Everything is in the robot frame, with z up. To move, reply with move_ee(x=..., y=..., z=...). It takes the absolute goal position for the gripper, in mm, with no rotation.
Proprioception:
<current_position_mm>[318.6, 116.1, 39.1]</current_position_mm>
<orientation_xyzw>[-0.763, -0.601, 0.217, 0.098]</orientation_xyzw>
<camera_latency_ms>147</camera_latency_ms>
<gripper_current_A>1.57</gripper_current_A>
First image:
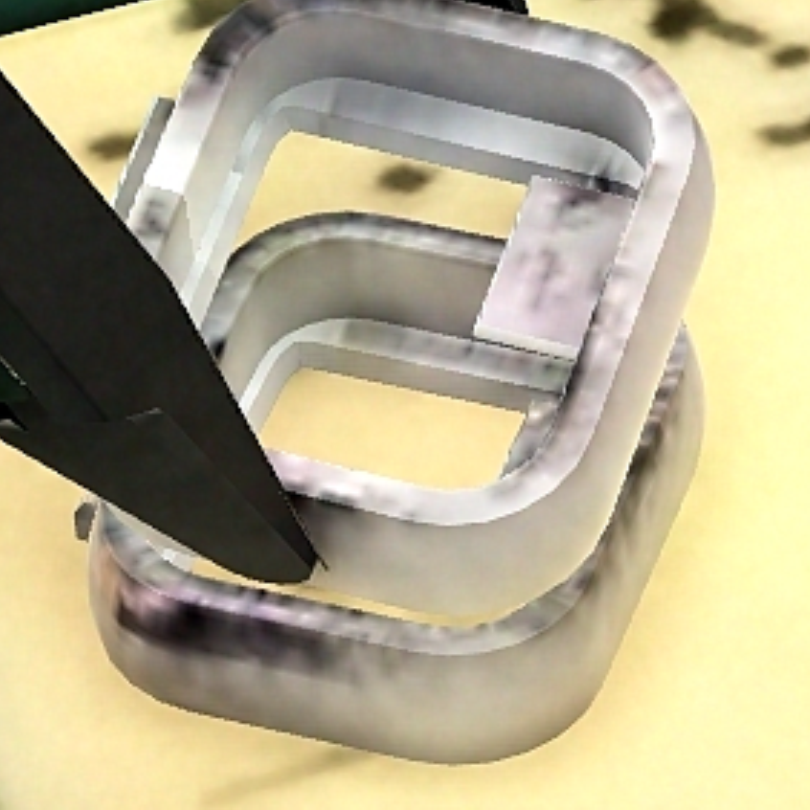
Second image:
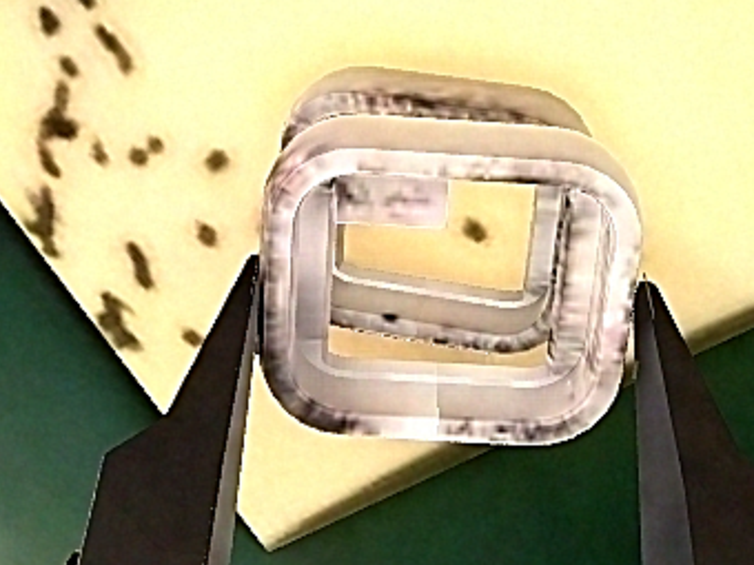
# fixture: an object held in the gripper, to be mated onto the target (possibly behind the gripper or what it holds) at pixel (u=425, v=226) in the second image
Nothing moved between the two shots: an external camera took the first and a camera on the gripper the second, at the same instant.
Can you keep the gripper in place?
move_ee(x=318.6, y=116.1, z=39.1)

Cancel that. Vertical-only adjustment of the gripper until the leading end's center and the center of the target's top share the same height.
move_ee(x=318.6, y=116.1, z=21.5)
